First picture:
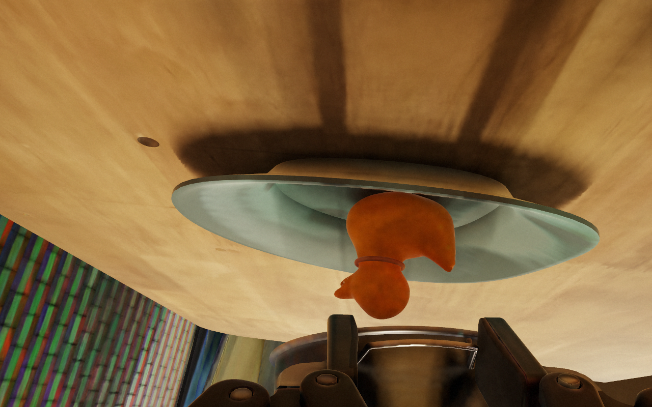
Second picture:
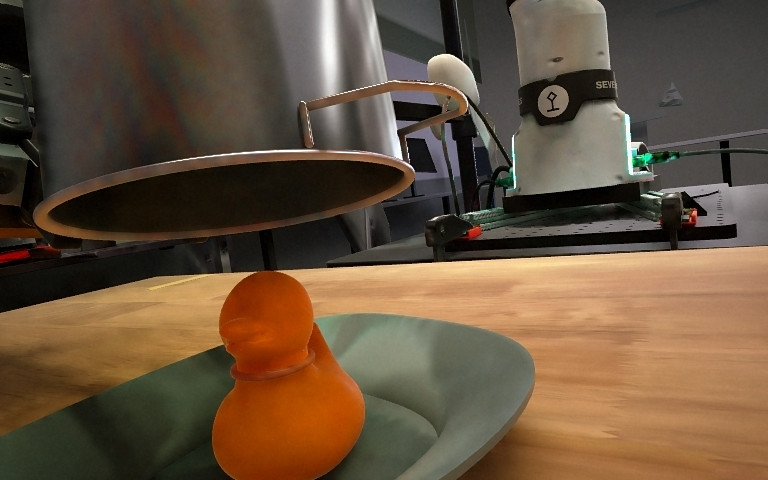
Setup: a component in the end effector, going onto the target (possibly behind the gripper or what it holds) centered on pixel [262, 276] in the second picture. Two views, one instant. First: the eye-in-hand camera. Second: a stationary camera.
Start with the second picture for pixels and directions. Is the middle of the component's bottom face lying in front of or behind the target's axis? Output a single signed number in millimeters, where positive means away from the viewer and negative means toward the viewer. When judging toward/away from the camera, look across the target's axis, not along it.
11.6
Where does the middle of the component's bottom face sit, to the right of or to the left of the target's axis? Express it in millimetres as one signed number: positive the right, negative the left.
-2.1
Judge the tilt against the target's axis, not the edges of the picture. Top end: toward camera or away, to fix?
toward
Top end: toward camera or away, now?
away
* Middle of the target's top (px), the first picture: [379, 315]
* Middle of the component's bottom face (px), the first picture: [393, 358]
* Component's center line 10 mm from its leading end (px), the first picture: [394, 385]
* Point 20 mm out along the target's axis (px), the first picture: [375, 365]
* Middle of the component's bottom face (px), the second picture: [243, 209]
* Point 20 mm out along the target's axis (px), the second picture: [249, 198]
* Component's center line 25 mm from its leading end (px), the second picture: [230, 122]
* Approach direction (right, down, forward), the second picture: [0.13, 0.99, 0.09]
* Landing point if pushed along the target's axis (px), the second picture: [253, 272]
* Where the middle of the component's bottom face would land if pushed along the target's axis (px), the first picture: [396, 313]
